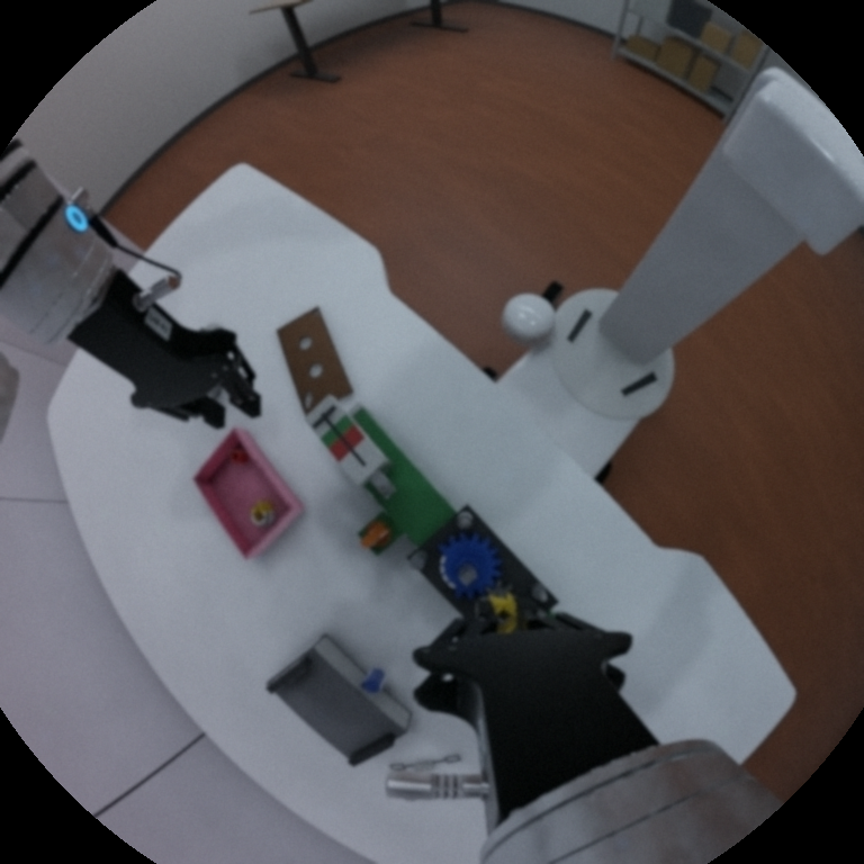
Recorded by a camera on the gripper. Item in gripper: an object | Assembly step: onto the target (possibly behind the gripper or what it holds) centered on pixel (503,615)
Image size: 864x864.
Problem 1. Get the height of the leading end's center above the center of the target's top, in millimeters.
3.6
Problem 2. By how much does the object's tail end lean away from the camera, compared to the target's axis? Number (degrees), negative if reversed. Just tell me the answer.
-10
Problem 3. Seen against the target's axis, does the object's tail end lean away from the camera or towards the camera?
Towards
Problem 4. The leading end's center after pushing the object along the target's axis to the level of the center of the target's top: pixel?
(499, 613)
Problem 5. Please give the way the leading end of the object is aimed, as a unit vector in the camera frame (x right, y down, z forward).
[0.04, 0.33, 0.94]
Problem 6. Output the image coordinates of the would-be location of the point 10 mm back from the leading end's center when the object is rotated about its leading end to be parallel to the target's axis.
(502, 621)
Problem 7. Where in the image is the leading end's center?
(500, 615)
